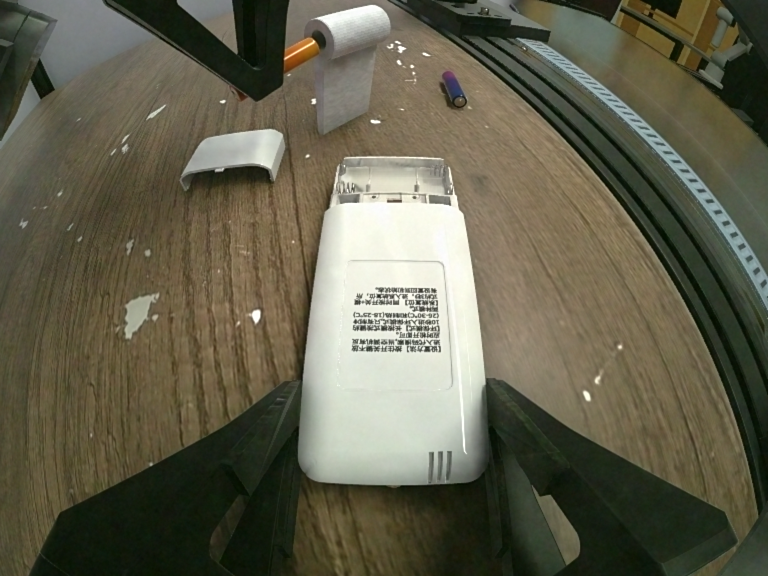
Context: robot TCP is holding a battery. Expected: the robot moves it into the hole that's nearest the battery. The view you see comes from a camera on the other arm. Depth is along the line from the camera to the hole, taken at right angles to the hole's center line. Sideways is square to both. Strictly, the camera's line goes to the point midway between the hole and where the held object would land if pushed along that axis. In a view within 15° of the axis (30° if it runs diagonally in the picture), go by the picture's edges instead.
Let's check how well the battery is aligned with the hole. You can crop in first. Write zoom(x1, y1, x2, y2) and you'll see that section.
zoom(260, 10, 360, 110)
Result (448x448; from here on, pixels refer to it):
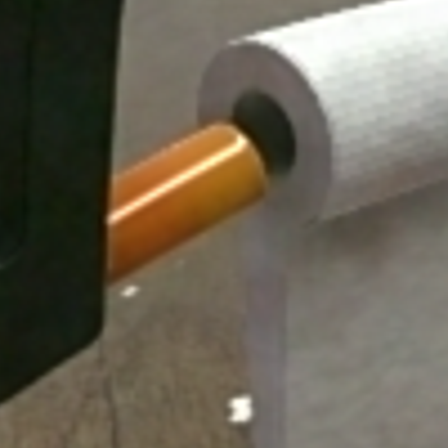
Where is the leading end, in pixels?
(240, 161)
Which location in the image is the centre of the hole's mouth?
(262, 136)
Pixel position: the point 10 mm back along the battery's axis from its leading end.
(163, 203)
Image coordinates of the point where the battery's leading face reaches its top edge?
(219, 121)
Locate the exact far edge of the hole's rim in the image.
(234, 146)
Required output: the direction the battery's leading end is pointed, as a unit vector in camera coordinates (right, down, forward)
[0.71, -0.67, 0.19]
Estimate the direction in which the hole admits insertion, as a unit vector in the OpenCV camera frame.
[0.67, -0.64, 0.38]
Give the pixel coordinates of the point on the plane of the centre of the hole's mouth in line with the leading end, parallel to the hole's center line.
(266, 152)
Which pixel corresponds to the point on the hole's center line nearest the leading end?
(236, 145)
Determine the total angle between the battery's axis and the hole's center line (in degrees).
11
